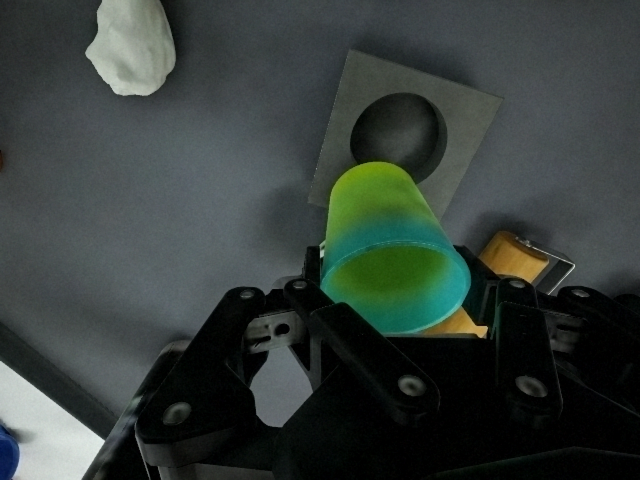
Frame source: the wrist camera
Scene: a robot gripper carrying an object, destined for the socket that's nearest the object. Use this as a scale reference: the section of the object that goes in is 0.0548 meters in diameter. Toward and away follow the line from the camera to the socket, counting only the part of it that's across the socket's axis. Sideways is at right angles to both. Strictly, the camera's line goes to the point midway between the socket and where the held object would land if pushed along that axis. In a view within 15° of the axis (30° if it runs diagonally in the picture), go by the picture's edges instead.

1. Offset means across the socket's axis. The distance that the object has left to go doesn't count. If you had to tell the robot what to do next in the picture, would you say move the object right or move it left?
I'd say move it right.

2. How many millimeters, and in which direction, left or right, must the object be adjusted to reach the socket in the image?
23.8 mm, right

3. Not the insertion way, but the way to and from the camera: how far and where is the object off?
23.2 mm too far from the camera

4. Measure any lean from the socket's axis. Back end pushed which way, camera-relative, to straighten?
Toward the camera.

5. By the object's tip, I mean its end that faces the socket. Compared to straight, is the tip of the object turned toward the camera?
Yes

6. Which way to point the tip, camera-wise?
Away from the camera.
